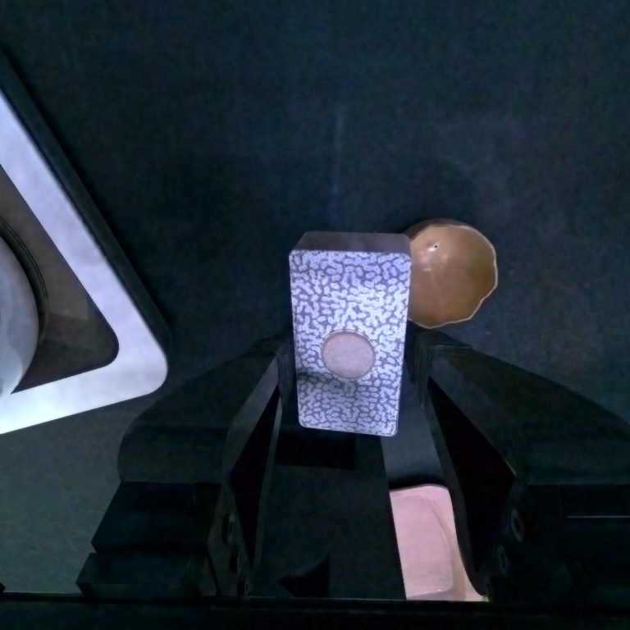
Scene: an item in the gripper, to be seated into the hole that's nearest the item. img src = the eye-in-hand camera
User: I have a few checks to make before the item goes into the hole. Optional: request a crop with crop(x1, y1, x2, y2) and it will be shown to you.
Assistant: crop(170, 210, 500, 540)
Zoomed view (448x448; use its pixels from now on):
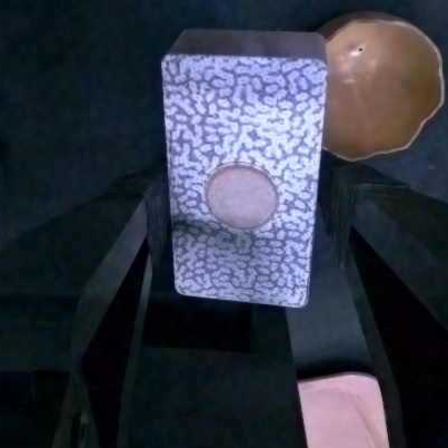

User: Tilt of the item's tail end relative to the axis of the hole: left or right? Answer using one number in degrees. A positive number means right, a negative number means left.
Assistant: -6

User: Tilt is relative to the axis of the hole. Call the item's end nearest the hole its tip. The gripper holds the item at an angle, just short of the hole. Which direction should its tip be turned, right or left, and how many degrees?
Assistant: Left, 6 degrees

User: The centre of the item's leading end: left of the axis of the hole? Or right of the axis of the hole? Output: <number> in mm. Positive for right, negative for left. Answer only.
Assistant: +12.2

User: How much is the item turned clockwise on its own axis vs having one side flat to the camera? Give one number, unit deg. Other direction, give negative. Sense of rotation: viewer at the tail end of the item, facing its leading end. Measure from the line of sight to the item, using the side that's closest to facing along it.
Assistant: +5

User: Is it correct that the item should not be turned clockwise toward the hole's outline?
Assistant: Yes

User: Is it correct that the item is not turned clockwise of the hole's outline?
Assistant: No

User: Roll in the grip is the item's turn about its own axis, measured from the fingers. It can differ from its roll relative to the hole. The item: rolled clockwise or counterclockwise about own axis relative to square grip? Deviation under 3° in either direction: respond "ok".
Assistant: clockwise

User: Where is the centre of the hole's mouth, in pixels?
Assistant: (197, 320)

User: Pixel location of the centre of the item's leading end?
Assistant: (243, 276)

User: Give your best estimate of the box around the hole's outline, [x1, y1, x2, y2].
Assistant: [132, 290, 260, 353]

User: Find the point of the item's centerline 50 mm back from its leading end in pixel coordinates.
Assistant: (246, 122)

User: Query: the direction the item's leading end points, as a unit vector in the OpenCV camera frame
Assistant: [0.02, 0.88, 0.47]

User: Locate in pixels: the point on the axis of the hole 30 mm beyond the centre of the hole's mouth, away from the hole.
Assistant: (204, 245)

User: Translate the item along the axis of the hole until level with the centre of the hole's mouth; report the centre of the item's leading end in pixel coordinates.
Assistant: (236, 325)

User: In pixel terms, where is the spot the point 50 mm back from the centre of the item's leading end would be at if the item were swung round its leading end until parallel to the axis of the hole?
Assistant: (266, 124)

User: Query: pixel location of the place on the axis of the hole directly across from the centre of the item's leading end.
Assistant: (202, 271)

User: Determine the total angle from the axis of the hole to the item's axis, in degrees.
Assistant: 6°
